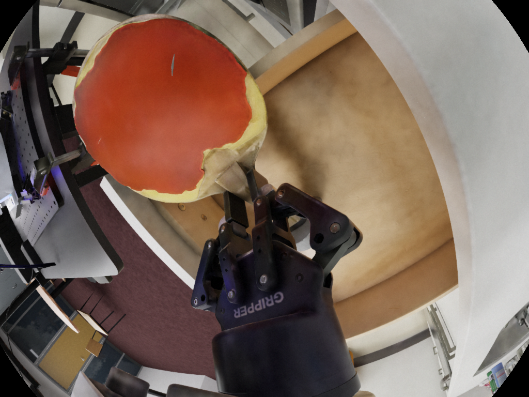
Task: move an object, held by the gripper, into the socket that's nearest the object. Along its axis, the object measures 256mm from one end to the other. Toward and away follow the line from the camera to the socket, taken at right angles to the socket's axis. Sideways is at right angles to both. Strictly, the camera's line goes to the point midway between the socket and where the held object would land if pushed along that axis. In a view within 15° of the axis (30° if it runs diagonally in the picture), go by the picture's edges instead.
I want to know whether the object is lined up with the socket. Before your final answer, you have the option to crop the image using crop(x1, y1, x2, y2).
crop(210, 130, 330, 250)
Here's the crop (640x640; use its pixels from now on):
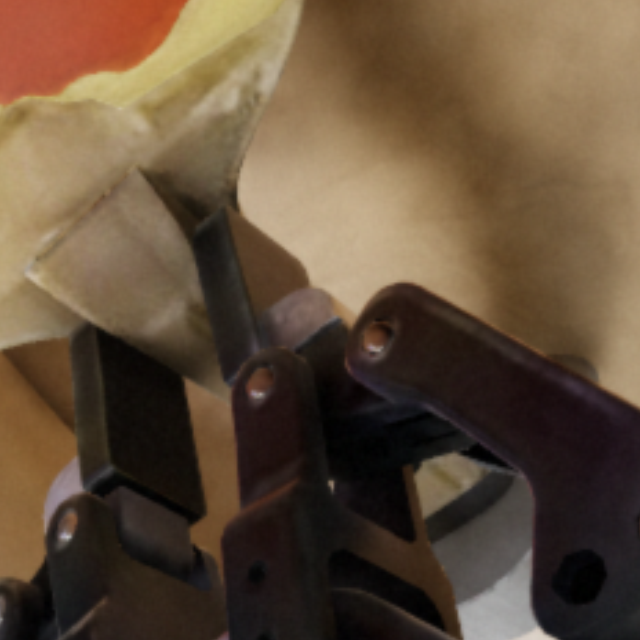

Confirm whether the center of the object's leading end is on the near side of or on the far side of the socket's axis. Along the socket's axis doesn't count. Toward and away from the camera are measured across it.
Far side
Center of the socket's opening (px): [441, 477]
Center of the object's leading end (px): [438, 463]
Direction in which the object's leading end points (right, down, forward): [0.65, 0.48, 0.60]
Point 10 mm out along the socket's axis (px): [415, 458]
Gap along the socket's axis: 2 mm
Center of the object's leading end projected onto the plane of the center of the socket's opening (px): [442, 466]
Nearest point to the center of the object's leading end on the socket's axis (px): [437, 473]
